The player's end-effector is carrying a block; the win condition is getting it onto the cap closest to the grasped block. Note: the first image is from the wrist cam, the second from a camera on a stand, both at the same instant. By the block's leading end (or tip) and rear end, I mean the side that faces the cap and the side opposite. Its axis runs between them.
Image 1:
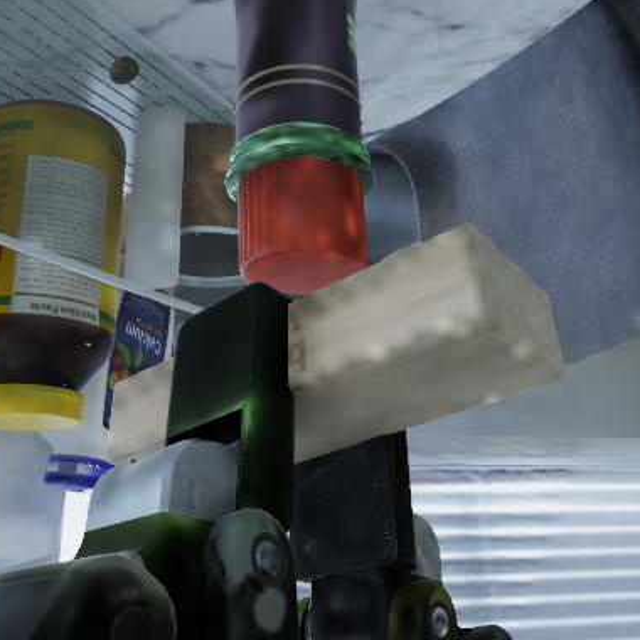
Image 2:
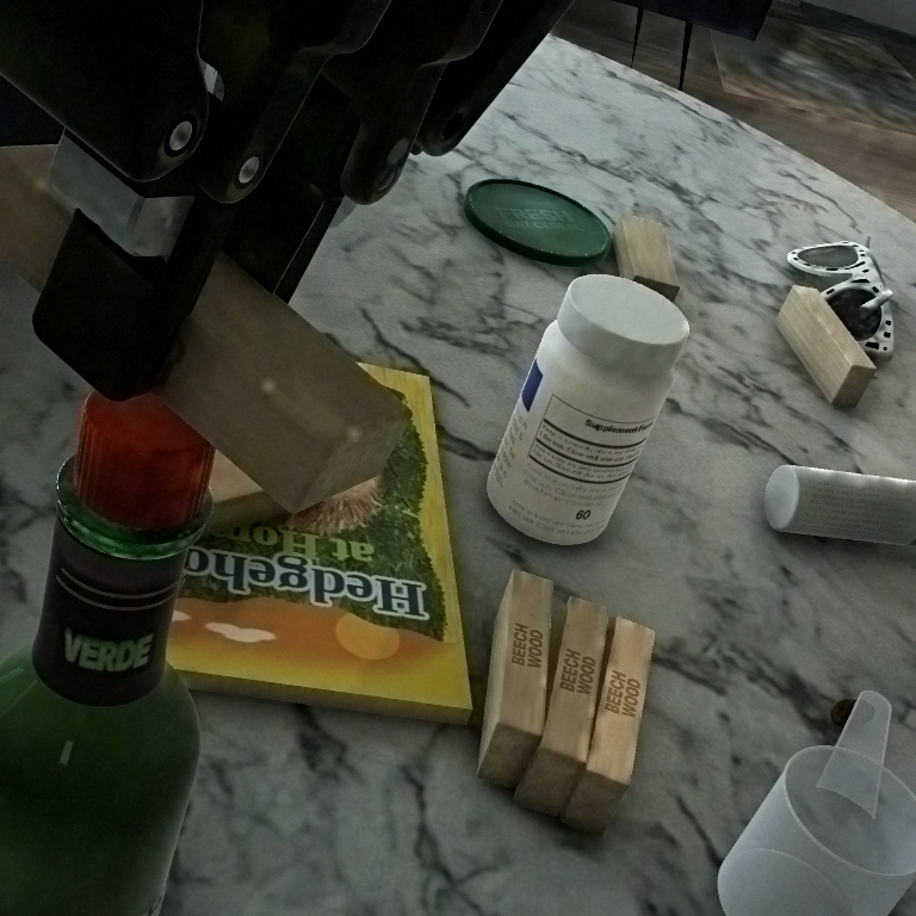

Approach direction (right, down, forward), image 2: [-0.29, 0.78, 0.56]
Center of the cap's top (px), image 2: (152, 411)
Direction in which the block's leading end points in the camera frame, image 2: [-0.49, 0.74, 0.46]
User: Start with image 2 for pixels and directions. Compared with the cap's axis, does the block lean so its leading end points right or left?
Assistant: Left
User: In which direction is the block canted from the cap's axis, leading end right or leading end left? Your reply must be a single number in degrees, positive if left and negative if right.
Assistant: 13
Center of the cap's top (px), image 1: (302, 275)
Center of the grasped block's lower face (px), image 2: (167, 355)
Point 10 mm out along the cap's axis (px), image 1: (304, 329)
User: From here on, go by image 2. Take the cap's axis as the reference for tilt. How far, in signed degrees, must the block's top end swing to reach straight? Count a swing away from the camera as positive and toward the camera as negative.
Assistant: -3°
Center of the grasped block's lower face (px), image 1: (306, 339)
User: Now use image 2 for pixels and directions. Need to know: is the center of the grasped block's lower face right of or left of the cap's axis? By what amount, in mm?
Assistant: 0 mm
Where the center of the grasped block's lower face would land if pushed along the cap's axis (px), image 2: (155, 412)
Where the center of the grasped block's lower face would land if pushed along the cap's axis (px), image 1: (304, 274)
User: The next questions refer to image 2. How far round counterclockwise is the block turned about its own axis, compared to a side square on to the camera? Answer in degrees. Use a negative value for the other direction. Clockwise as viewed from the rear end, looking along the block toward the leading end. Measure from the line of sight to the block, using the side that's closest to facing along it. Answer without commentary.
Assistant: -29
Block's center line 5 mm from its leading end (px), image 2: (179, 331)
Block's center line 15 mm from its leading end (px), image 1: (308, 422)
